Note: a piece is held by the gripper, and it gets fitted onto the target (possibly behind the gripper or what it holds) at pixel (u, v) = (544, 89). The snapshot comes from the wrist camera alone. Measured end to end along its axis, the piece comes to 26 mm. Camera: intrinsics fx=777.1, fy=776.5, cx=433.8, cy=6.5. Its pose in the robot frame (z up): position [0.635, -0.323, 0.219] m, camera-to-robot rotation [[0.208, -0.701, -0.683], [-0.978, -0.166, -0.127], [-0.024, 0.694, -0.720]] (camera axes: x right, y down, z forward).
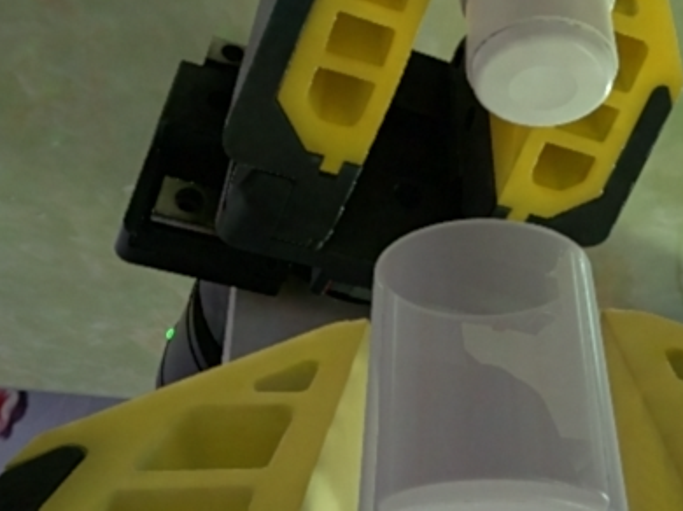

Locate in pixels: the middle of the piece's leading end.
(482, 272)
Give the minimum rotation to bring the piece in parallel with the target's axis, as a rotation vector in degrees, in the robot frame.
[-1, 1, 0]
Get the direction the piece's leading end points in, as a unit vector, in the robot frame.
[0.01, 0.02, -1.00]
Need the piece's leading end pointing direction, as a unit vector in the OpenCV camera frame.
[0.01, -0.71, 0.71]
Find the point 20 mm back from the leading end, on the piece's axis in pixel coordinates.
(489, 461)
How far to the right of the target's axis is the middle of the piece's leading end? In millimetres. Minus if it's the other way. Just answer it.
-9.6
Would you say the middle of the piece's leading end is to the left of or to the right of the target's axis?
Left
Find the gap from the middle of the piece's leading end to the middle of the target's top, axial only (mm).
29.1 mm
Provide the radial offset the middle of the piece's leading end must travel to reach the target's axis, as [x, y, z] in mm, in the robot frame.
[1.4, -9.6, 0.0]
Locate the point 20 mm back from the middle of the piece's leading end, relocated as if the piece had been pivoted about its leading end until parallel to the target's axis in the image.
(486, 460)
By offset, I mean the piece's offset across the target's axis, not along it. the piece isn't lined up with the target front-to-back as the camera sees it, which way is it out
forward, toward the camera
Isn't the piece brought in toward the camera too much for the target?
Yes
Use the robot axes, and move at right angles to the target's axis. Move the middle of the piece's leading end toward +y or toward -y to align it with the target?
-y
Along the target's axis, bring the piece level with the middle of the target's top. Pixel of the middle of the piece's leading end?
(478, 85)
